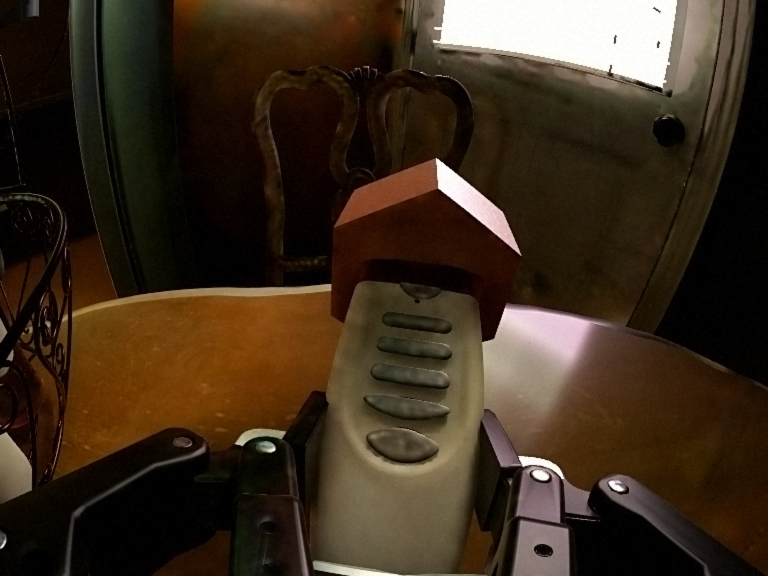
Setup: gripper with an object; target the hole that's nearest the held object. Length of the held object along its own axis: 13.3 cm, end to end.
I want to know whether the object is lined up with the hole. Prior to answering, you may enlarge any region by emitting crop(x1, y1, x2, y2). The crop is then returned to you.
crop(100, 116, 560, 576)
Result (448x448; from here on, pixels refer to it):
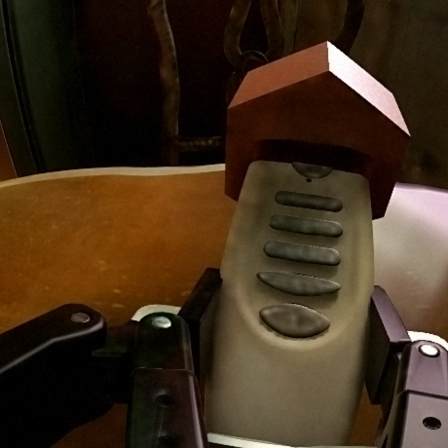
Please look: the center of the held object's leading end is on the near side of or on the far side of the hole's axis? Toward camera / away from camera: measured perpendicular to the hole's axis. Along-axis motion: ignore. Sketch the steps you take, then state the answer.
Leading end at (307, 180), hole at (312, 167)
Gap along the axis ≈ 6.6 mm
Pushed straight in, it lands at (308, 171)
Its miss has a component of 3.5 px to the far side
Scale that way ≈ 1.99 px/mm
Offset = 3.5 / 1.99 = 1.8 mm
Answer: far side
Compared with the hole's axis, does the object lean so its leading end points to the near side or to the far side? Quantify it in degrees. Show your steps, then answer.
If it were straight, the object would be seen about 35° from end-on
It's seen about 50° from end-on
Its tail end leans 50 - 35 = 15° to the far side, so its leading end points to the near side
Answer: near side, 15°
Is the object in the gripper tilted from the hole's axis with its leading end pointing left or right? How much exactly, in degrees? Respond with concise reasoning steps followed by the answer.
Leading end at (307, 180)
50 mm back along its center line: (295, 295)
If it were straight, that would be at (300, 274)
The difference has a component of 3.9 px left
At about 3.16 px/mm, that's 3.9 / 3.16 = 1.2 mm
Its tail end leans asin(1.2 / 50) = 1° that way, so its leading end points right
Answer: right, 1°
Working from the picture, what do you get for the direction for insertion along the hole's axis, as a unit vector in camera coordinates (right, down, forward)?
[0.11, -0.54, 0.83]
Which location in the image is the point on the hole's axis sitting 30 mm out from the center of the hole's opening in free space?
(309, 214)
